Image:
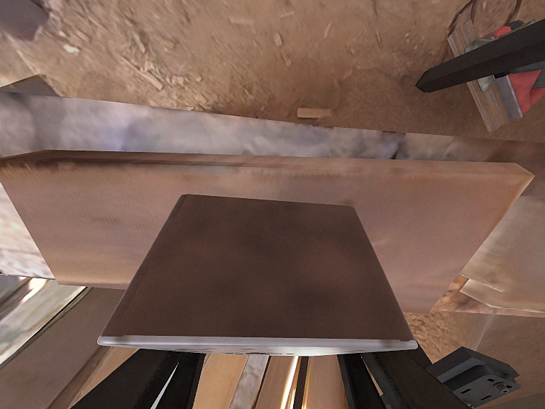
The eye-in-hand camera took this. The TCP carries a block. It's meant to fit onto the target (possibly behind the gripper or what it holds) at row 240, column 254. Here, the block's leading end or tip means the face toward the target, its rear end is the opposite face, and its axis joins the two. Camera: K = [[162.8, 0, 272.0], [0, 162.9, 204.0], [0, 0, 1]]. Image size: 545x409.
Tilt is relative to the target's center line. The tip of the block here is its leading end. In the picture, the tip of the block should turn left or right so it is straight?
right
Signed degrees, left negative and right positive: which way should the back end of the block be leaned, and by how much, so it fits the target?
-3°
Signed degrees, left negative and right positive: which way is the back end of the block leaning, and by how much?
+3°
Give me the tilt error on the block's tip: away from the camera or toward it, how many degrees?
Toward the camera, 24°
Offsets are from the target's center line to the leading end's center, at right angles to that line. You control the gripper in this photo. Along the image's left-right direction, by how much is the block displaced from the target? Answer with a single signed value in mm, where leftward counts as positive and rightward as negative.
-14.2 mm
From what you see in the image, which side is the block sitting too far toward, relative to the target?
The right
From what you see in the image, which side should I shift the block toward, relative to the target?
The left
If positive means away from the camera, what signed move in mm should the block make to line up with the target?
+2.6 mm
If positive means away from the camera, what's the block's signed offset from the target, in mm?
-2.6 mm
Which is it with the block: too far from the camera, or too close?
Too close to the camera, 2.6 mm.
